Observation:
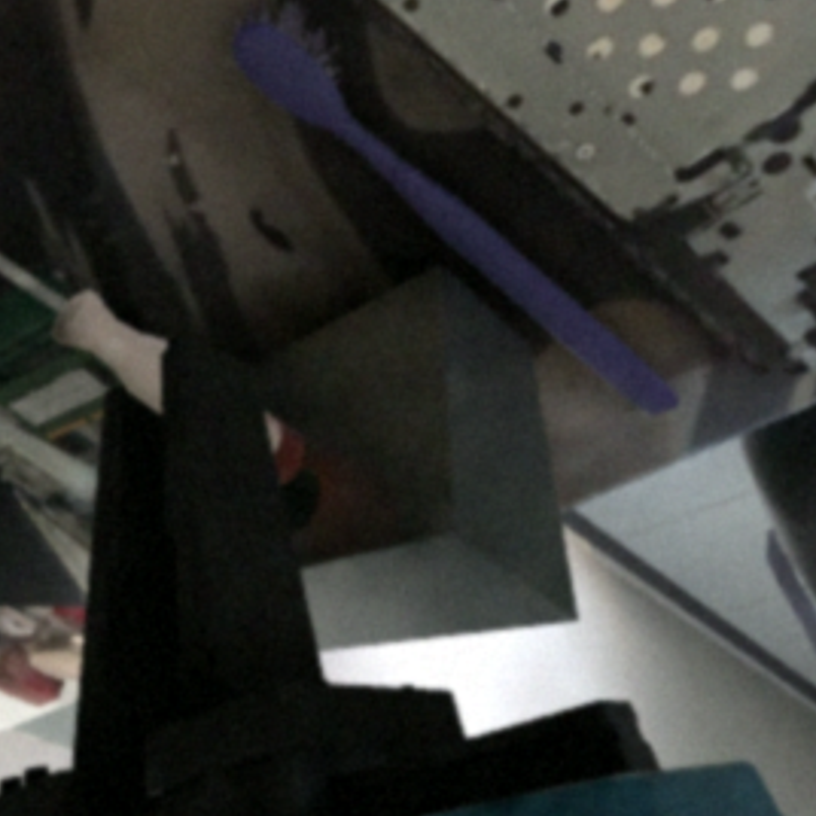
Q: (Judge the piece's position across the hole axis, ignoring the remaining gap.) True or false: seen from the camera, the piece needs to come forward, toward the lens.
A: True
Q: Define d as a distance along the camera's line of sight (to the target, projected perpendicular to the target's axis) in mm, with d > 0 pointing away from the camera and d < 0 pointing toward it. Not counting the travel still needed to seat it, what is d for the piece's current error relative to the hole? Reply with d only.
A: 5.1
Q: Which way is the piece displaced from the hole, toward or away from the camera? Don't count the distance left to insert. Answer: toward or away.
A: away
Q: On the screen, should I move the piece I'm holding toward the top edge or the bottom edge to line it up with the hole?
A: bottom
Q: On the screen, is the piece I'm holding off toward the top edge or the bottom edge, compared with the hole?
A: top
